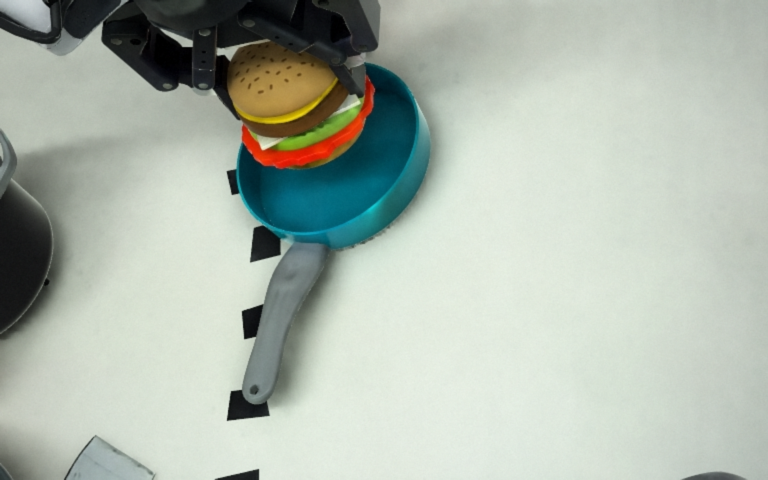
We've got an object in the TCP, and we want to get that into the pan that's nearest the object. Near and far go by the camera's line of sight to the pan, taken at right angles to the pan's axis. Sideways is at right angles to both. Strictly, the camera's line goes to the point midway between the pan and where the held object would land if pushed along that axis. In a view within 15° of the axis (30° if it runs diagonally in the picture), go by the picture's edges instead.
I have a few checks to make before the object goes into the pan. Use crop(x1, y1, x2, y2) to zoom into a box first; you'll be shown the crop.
crop(180, 0, 510, 330)
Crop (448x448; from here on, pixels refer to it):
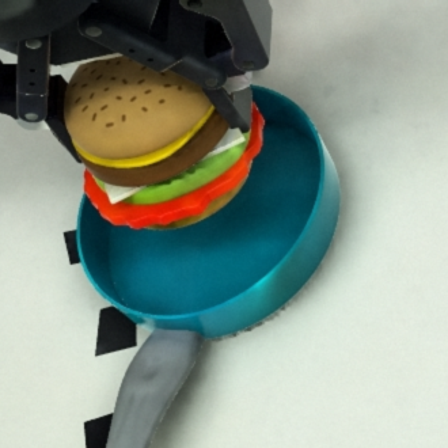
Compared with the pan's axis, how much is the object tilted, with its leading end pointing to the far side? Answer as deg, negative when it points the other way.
-8.0
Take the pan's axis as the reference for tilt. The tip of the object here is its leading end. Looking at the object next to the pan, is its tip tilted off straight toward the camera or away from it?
Its tip is tilted off toward the camera.
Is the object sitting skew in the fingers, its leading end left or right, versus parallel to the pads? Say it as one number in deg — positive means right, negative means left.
0.8
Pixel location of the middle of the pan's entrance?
(198, 198)
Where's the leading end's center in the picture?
(185, 178)
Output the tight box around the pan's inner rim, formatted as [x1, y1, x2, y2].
[80, 86, 320, 315]
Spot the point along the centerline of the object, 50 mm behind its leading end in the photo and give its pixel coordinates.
(138, 93)
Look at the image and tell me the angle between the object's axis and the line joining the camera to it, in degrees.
50.8 deg
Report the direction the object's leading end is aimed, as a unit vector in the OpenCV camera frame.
[0.35, 0.64, 0.69]
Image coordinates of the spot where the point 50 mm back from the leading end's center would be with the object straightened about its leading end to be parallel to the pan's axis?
(131, 113)
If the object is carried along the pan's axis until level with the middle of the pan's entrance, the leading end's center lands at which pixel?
(200, 196)
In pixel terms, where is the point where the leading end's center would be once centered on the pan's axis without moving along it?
(183, 180)
